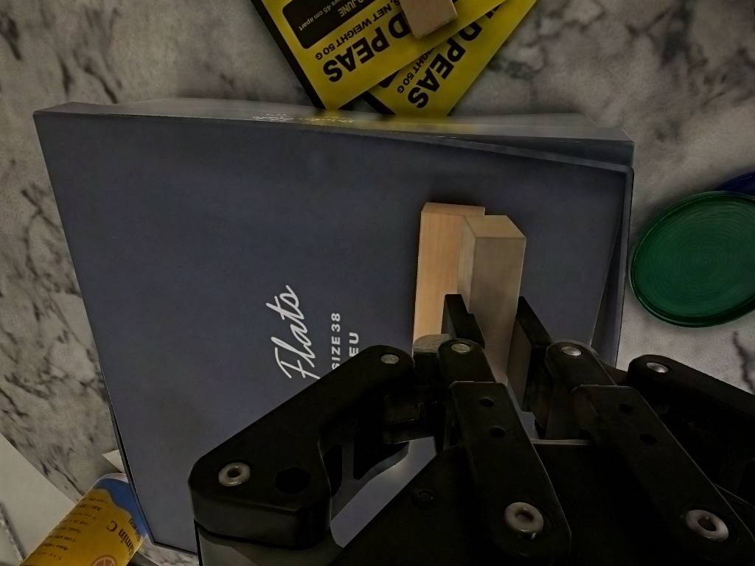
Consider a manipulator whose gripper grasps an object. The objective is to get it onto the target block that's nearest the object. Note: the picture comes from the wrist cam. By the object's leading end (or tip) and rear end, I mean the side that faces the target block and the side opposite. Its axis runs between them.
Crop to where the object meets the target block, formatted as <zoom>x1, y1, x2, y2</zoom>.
<zoom>330, 90, 730, 490</zoom>
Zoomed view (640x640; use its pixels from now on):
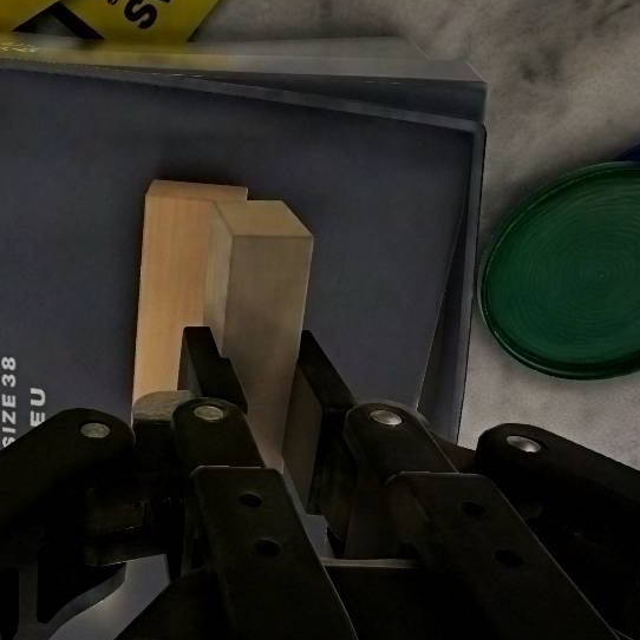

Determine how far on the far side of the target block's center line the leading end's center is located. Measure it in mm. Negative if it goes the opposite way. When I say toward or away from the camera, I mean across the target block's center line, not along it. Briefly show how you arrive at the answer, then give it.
Leading end at (231, 363), target block at (182, 332)
Gap along the axis ≈ 33.5 mm
Pushed straight on, it lands at (237, 302)
Its miss has a component of 37.7 px toward the camera
Scale that way ≈ 3.39 px/mm
Offset = 37.7 / 3.39 = 11.1 mm
Final answer: -11.1

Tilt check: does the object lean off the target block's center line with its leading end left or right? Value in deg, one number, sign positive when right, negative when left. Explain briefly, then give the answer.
Leading end at (231, 363)
20 mm back along its center line: (248, 407)
If it were straight, that would be at (227, 409)
The difference has a component of 19.8 px right
At about 5.07 px/mm, that's 19.8 / 5.07 = 3.9 mm
Its rear end leans asin(3.9 / 20) = 11° that way, so its leading end points left
Final answer: -11

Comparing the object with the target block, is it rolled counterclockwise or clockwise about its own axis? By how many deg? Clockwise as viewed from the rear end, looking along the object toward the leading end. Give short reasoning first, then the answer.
Across its leading end, its midline runs from (199, 362) to (264, 363)
Matched to the target block, that would run from (199, 361) to (264, 364)
So it's rolled about 1° counterclockwise
Final answer: Counterclockwise, 1 degree

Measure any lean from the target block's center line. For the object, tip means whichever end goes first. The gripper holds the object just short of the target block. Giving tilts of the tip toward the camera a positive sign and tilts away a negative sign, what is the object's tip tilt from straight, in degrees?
-3°

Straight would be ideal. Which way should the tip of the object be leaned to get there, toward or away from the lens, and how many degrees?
Toward the lens, 3°

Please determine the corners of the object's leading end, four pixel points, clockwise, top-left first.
(212, 198), (283, 200), (248, 502), (187, 501)

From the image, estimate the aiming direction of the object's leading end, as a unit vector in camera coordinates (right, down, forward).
[0.02, -0.38, 0.92]

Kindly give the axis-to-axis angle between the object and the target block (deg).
12 degrees

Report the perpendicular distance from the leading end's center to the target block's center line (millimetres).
17.0 mm
